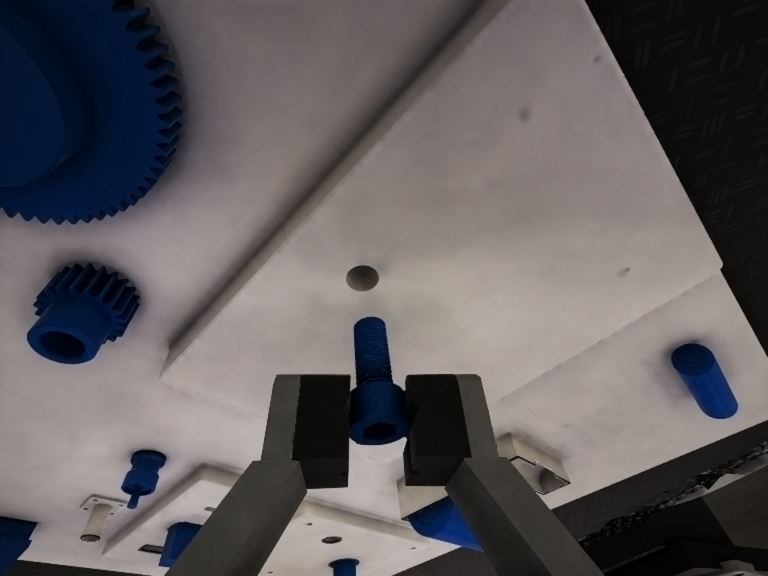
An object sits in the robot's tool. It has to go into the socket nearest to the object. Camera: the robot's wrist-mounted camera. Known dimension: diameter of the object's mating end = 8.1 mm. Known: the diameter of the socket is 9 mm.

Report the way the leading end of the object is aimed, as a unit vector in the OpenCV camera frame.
[-0.10, -0.68, 0.72]

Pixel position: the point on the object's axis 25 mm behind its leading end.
x=377, y=417

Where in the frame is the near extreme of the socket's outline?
x=361, y=265

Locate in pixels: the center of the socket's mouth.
x=362, y=278

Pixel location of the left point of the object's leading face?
x=353, y=328

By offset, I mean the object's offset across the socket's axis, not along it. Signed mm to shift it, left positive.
0.6 mm

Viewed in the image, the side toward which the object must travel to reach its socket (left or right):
Left

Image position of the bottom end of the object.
x=369, y=326

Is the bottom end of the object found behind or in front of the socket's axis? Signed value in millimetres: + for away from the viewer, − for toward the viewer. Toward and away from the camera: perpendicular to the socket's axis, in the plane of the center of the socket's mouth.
3.2

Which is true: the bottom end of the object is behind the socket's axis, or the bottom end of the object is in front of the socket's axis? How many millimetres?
Behind, 3.2 mm

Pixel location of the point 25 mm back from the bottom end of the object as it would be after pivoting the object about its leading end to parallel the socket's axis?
x=378, y=414

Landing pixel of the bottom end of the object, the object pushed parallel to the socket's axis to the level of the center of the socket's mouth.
x=365, y=287

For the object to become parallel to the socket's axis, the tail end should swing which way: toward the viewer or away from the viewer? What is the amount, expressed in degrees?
Toward, 3 degrees
